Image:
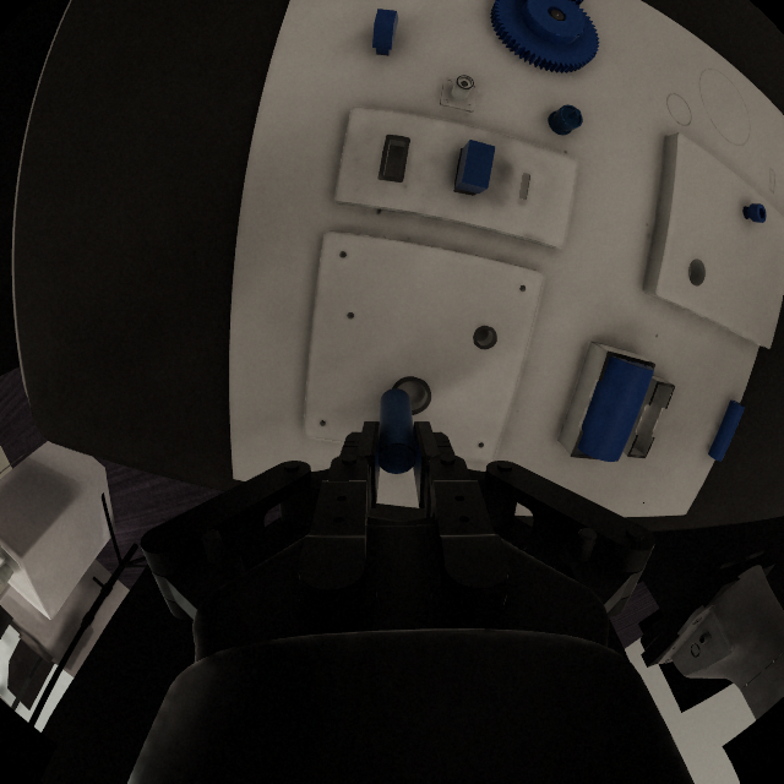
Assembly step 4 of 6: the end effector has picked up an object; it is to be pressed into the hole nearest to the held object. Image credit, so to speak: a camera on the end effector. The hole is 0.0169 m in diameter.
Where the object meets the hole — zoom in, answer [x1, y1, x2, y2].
[330, 360, 460, 490]
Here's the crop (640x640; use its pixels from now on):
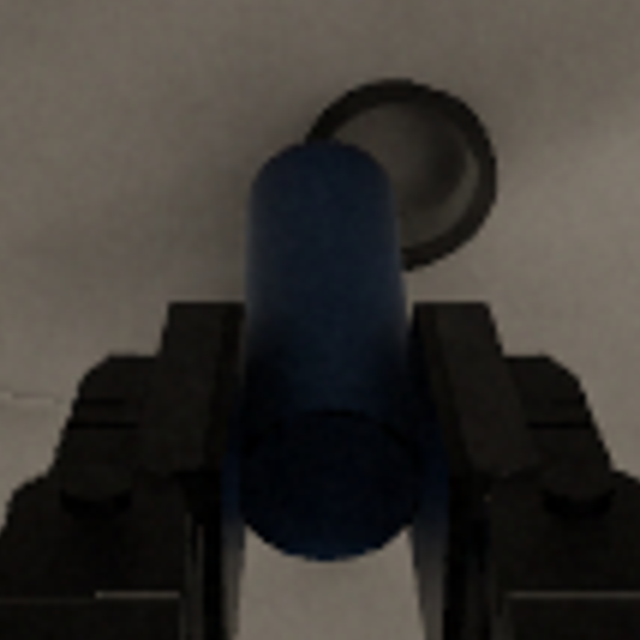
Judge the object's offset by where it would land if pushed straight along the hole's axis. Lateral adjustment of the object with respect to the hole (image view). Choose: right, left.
Right
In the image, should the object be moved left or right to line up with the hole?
Right
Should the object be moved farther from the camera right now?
No
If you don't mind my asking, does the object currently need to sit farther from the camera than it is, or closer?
closer
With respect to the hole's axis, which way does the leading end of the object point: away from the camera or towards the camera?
Towards
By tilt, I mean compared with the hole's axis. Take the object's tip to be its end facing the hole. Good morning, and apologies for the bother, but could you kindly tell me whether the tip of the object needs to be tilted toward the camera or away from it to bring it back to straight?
Away
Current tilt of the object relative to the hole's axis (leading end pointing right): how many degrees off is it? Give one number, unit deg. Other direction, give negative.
1
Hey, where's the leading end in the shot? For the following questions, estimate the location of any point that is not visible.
(321, 204)
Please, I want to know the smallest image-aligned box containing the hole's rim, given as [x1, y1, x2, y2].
[317, 103, 476, 251]
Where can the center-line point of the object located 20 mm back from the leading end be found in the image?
(324, 302)
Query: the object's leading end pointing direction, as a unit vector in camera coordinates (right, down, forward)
[0.00, -0.45, 0.89]
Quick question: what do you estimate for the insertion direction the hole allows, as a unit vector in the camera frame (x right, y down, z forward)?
[-0.01, -0.37, 0.93]
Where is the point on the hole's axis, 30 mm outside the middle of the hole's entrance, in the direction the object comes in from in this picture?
(416, 305)
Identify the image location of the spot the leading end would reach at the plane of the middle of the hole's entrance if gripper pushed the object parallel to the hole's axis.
(321, 199)
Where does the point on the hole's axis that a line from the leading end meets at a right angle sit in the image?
(398, 183)
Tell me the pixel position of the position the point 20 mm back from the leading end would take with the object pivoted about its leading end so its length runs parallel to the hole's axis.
(325, 287)
